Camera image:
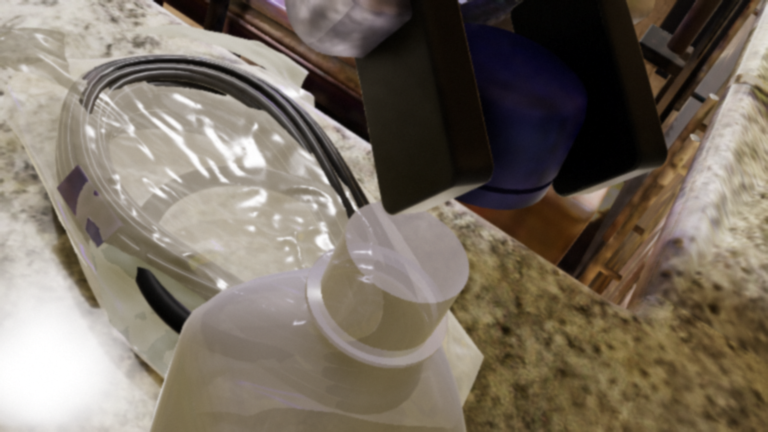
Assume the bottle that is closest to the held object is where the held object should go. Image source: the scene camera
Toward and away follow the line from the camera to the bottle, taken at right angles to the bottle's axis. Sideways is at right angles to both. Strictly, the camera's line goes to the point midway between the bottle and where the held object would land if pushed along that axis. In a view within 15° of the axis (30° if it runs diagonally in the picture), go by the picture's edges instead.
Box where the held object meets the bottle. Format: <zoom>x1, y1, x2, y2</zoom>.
<zoom>280, 0, 650, 370</zoom>
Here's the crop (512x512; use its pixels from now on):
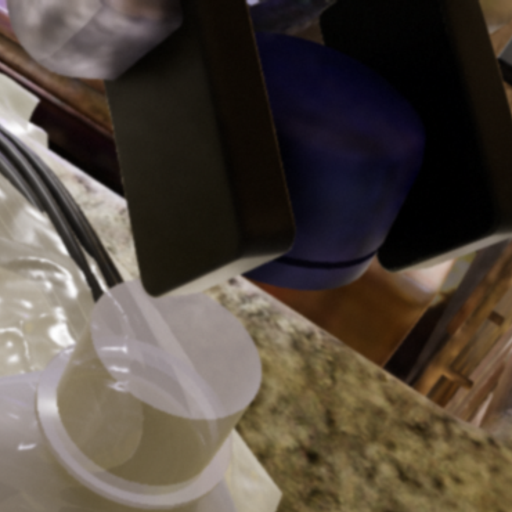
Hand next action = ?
Tilt the held object's top 5 degrees right and 5 degrees towards the camera, pivoting on its leading end. Shift the held object 1.4 mm left and 1.7 mm towards the camera. Then slide it straight on.
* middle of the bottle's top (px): [177, 344]
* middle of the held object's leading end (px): [260, 213]
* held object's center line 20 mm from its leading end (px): [317, 78]
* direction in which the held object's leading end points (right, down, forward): [-0.28, 0.76, 0.59]
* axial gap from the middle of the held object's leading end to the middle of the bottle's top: 25.3 mm
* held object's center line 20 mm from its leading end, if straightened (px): [327, 89]
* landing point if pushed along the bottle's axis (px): [189, 342]
